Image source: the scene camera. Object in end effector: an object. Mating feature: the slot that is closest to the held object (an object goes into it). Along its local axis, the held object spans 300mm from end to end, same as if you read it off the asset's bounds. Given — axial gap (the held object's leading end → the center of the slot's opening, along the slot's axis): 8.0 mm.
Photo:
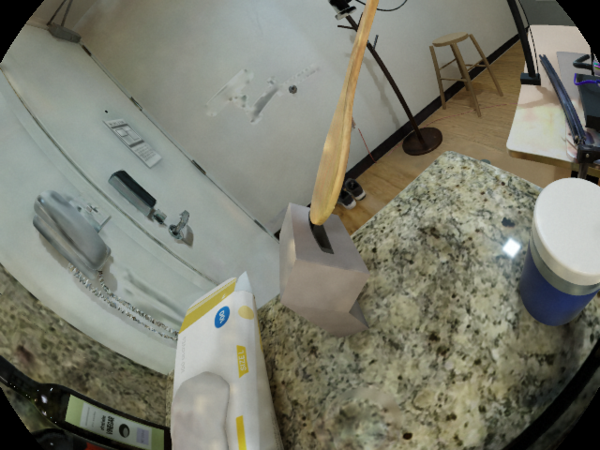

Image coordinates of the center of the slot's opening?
(317, 228)
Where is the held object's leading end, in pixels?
(313, 222)
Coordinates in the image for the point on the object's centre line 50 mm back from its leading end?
(331, 161)
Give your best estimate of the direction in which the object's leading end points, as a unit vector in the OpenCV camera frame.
[-0.26, 0.93, 0.25]
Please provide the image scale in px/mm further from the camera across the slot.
0.5
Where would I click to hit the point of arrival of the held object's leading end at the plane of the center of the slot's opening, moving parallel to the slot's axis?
(310, 231)
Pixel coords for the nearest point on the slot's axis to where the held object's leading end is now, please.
(320, 219)
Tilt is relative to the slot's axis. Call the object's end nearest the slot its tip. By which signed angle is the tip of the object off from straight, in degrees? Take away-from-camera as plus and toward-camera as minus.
-8.5°
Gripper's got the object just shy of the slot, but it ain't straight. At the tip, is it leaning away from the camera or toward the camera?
Toward
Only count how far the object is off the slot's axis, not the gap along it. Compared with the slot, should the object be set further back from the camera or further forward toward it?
Further back
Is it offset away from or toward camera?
Toward
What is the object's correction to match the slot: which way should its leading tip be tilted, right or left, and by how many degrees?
Left, 3.6 degrees
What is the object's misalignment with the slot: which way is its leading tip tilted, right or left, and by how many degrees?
Right, 3.6 degrees
